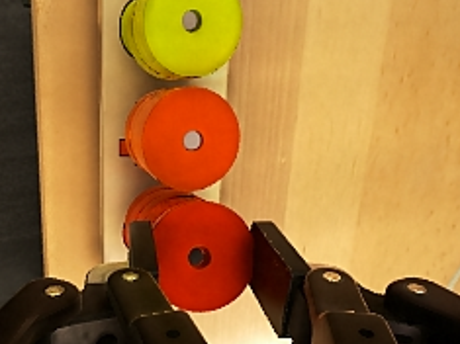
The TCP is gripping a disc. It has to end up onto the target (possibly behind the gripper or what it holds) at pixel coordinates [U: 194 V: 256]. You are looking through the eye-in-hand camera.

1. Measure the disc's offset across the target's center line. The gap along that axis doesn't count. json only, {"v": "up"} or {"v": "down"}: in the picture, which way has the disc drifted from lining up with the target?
{"v": "up"}
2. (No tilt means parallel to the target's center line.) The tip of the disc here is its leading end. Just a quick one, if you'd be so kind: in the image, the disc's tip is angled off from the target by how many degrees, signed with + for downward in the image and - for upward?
+13°
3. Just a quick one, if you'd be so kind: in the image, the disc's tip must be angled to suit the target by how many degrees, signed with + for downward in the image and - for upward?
-13°
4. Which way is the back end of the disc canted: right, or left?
It's canted left.
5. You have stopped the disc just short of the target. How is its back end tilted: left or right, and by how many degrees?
Left, 7°
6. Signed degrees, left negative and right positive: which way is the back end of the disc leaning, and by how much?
-7°
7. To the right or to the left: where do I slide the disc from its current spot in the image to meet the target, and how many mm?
To the right, 2.3 mm
